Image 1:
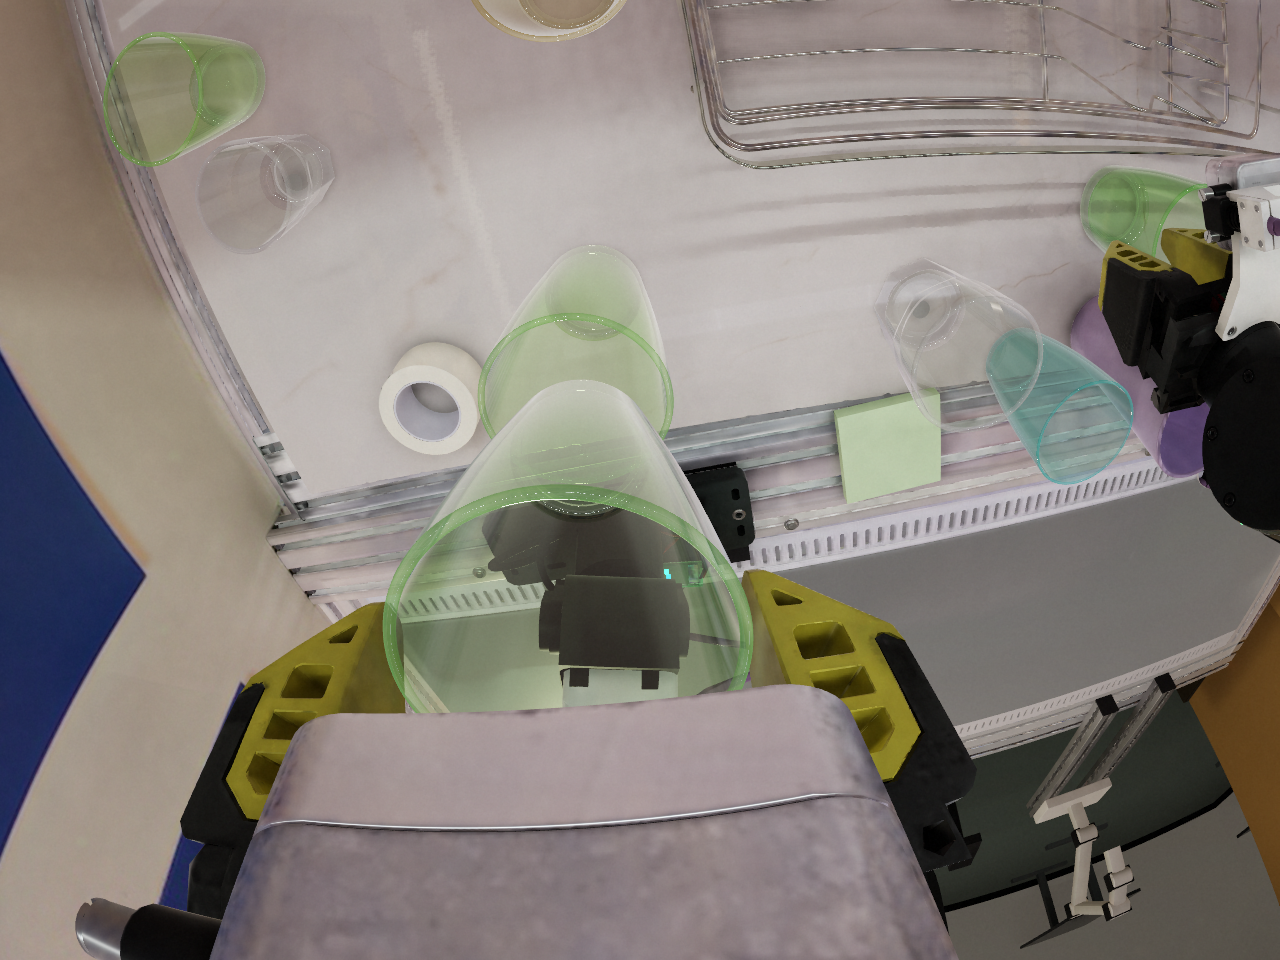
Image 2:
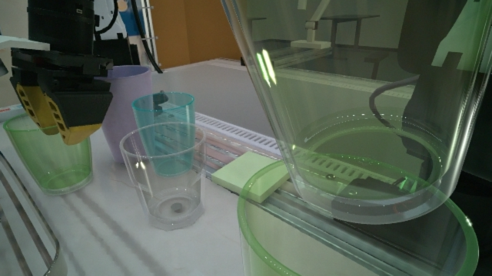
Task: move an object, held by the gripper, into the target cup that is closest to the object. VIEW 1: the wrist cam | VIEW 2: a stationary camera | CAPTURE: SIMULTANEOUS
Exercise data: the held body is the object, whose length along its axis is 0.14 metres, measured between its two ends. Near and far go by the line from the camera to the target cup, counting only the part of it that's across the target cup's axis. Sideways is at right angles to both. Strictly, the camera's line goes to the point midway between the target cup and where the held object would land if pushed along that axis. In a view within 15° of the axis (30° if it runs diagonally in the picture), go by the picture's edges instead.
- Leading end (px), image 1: (581, 448)
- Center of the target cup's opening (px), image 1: (574, 406)
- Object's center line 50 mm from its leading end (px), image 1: (577, 497)
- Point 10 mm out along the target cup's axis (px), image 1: (572, 419)
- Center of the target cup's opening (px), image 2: (345, 203)
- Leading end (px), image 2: (366, 167)
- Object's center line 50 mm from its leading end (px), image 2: (356, 45)
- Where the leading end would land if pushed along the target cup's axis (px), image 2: (363, 186)
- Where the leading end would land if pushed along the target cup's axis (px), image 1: (582, 436)
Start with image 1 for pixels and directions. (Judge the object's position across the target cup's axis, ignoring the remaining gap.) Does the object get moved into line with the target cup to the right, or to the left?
left
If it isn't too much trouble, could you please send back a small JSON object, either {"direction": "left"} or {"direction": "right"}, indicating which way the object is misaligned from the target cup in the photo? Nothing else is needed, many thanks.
{"direction": "right"}
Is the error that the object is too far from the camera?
Yes
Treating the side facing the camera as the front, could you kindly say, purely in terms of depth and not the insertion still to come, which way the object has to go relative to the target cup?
Toward the front
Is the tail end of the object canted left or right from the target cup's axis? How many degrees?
Right, 1°
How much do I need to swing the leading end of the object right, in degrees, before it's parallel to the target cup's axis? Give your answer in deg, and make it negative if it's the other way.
1
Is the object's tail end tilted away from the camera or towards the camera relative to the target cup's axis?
Towards
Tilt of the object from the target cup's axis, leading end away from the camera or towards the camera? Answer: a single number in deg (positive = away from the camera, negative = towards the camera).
15
